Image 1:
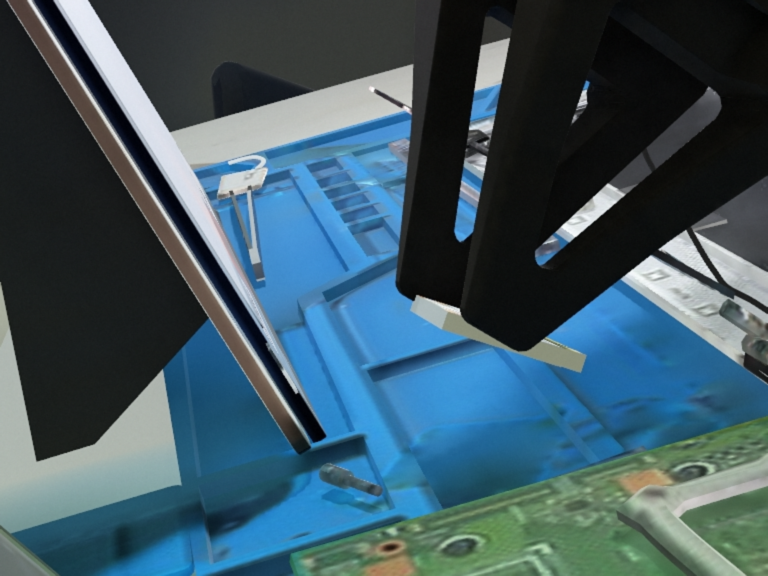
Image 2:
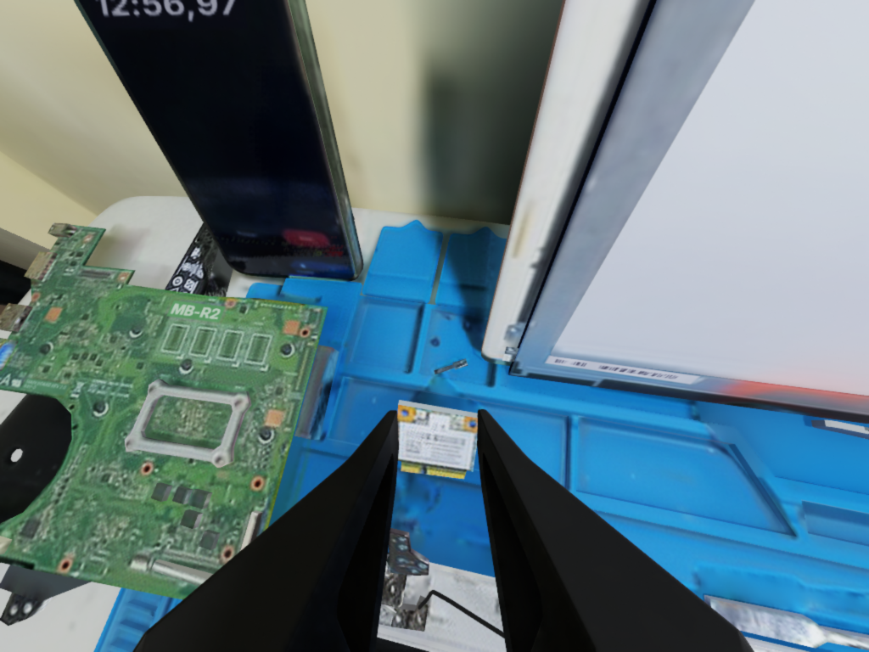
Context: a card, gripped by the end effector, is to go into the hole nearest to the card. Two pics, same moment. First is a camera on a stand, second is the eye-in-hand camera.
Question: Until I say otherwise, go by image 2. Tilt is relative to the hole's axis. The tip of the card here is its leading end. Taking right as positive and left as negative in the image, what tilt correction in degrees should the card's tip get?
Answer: 3°
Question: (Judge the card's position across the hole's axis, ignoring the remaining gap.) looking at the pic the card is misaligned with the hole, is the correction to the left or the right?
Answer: to the right
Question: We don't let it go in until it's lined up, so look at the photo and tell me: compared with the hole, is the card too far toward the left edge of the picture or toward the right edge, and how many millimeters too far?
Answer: Toward the left edge, 2.4 mm
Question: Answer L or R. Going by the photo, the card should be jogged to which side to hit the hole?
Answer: R
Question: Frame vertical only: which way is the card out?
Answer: Toward the bottom
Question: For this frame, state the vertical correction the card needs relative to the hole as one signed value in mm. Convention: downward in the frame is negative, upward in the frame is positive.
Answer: +4.0 mm
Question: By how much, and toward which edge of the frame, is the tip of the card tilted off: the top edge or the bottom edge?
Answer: 35° toward the top edge
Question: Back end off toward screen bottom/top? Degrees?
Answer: Toward screen bottom, 35°
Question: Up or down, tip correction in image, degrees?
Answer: Down 35°
